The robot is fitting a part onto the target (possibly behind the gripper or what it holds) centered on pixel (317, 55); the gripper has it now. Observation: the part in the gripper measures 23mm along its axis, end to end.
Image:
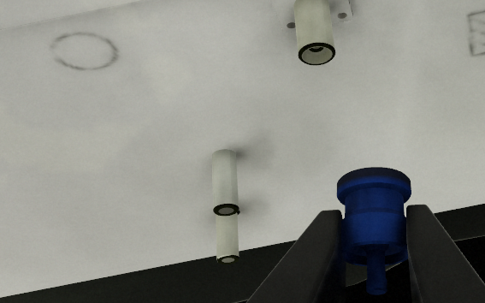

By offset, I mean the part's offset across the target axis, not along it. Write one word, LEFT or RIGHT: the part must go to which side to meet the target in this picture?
LEFT

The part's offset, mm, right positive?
8.2 mm

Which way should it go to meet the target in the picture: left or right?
Left

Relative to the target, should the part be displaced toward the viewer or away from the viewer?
Away from the viewer

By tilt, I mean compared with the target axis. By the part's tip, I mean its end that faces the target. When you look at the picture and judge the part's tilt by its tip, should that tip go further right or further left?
The tip should go further left.

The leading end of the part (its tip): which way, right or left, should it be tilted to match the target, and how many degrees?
Left, 7°

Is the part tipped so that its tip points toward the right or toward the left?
Its tip points toward the right.
